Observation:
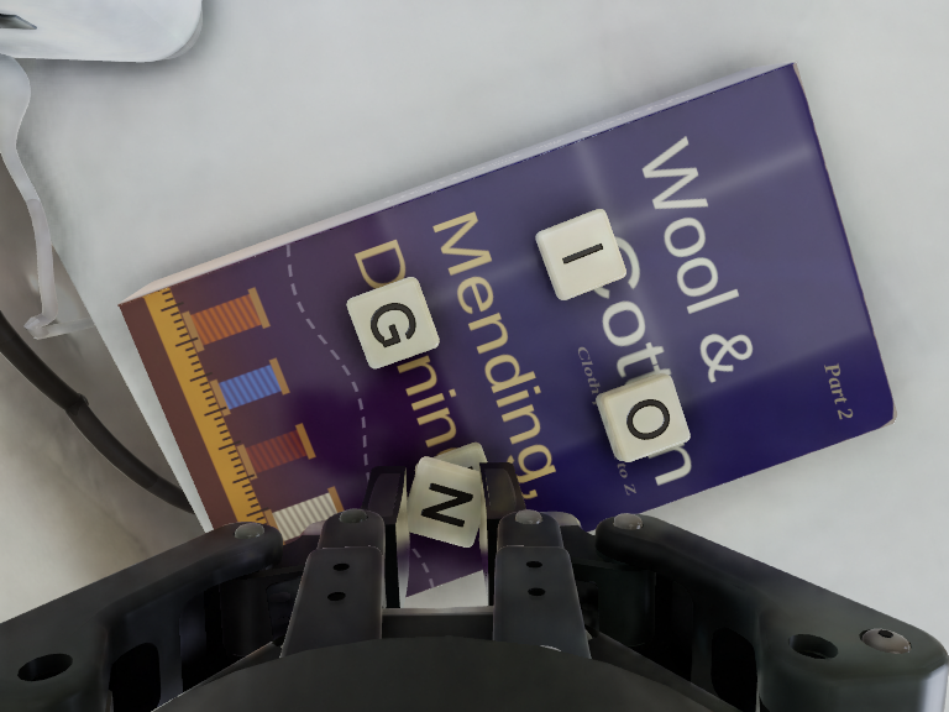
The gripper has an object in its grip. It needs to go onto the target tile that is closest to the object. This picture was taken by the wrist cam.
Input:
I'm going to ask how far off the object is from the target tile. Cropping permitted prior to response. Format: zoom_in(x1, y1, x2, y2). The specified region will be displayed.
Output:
zoom_in(380, 420, 550, 590)
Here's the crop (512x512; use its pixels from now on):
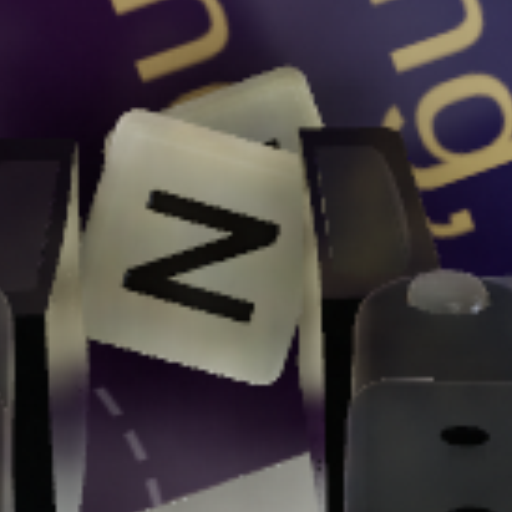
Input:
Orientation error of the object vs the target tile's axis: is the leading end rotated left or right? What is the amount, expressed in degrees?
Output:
0°
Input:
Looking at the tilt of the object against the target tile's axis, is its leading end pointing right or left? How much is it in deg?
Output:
0°
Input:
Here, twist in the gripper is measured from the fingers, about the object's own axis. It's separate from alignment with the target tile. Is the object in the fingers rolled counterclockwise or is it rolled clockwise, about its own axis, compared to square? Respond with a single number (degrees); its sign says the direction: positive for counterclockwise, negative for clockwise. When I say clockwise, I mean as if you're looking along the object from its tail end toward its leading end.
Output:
-18
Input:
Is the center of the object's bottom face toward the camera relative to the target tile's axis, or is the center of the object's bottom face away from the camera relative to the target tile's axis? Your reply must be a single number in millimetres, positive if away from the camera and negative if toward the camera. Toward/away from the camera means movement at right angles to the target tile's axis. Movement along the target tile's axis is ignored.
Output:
-0.5
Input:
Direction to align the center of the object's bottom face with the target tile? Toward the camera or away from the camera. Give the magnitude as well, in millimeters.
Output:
Away, 0.5 mm
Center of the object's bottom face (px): [199, 239]
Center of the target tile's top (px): [236, 206]
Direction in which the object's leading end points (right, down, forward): [-0.04, -0.14, 0.99]
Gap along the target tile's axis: 10.0 mm
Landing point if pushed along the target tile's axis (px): [199, 203]
